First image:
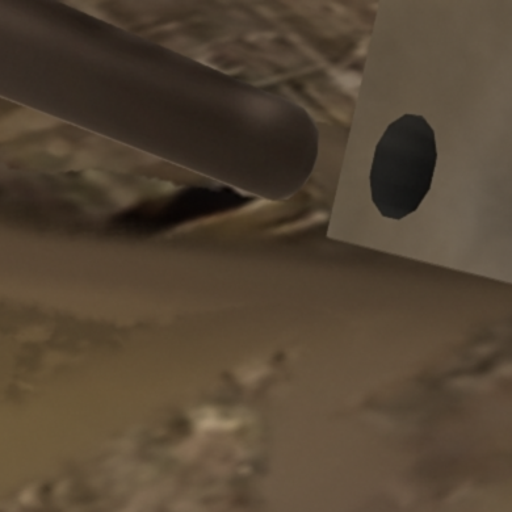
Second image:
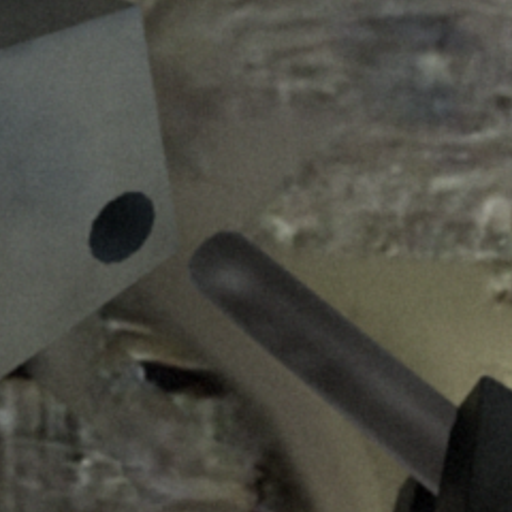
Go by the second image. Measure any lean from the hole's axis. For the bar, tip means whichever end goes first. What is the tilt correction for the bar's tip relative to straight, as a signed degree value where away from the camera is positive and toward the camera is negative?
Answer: +4°
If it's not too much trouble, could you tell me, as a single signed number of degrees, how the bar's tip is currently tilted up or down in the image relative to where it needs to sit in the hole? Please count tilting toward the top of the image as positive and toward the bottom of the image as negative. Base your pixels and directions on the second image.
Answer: +9°
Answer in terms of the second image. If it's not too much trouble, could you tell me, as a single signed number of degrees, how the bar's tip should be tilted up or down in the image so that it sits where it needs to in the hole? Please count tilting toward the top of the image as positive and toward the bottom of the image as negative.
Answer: -9°
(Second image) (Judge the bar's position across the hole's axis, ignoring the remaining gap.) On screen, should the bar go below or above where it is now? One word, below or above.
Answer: below
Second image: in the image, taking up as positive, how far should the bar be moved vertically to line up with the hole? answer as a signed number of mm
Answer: -3.2 mm
